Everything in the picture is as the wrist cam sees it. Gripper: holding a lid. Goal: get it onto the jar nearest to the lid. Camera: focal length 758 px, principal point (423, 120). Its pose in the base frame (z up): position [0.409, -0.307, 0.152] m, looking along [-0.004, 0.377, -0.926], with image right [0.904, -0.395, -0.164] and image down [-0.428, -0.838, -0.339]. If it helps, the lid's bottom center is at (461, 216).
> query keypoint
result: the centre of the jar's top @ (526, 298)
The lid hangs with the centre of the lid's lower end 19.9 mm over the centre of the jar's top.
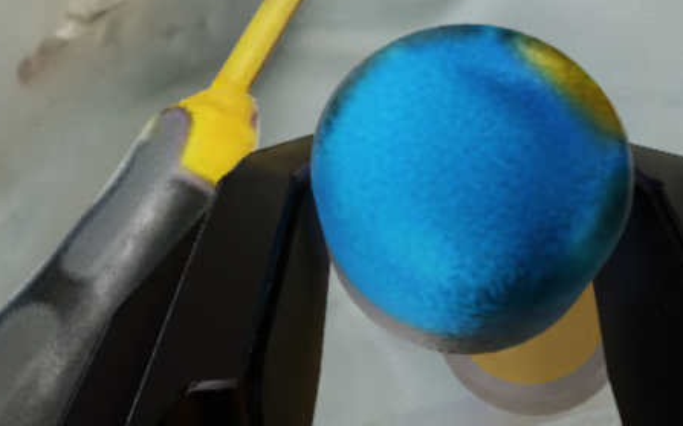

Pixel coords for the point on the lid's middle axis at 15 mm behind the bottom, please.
(471, 164)
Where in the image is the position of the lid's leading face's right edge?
(597, 221)
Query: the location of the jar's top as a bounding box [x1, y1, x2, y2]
[432, 205, 623, 399]
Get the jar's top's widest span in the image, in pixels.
196 px
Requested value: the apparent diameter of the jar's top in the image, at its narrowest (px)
188 px
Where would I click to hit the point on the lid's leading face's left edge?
(325, 212)
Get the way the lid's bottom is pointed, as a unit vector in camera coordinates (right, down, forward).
[-0.02, 0.48, 0.88]
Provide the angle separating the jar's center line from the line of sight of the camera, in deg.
7°
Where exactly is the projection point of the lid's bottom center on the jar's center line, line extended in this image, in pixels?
(519, 277)
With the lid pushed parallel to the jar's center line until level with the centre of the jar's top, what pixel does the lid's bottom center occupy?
(477, 246)
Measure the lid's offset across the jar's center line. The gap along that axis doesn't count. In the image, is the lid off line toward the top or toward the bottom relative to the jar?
Toward the top
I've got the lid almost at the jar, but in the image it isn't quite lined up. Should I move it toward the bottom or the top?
bottom
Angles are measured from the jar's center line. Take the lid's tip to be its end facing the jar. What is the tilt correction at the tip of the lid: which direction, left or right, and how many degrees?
Right, 11°
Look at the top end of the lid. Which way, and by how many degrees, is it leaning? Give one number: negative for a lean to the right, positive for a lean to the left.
-11°
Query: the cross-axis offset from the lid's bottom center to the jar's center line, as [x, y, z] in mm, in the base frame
[3.1, -9.6, 0.0]
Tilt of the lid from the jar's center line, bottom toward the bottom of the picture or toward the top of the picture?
Down
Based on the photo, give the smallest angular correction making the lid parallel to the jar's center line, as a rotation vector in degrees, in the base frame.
[3, -13, 0]
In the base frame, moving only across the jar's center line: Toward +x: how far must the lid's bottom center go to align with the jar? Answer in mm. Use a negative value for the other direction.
+3.1
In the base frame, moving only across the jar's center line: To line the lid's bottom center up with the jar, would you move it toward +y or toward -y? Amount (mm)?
-y, 9.6 mm
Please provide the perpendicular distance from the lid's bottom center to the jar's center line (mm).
10.1 mm
